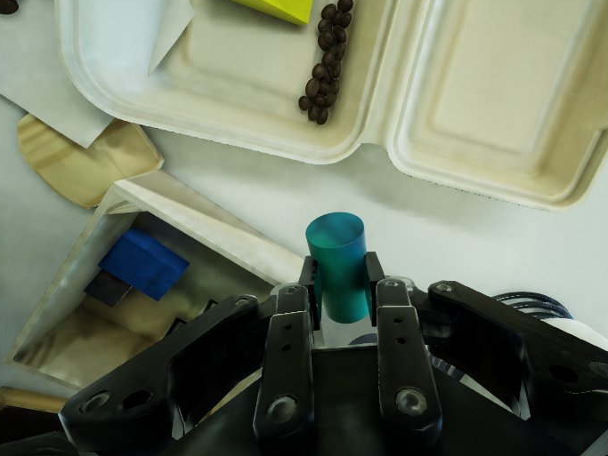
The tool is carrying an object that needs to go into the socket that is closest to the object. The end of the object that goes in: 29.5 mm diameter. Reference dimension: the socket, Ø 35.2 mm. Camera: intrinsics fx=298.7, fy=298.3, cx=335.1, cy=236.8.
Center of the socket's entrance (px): (365, 354)
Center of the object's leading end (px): (347, 303)
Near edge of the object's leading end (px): (356, 322)
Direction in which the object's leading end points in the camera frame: [0.14, 0.78, 0.62]
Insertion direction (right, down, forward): [0.41, 0.84, 0.35]
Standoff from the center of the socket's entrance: 36.5 mm
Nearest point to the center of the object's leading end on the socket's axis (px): (342, 311)
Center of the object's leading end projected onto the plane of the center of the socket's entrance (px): (369, 346)

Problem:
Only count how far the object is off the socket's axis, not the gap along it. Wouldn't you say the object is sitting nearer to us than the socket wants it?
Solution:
No

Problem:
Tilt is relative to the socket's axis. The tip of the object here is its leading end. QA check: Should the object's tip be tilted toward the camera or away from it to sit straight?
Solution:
The tip should be tilted 20° toward the camera.
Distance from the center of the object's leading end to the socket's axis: 6.4 mm
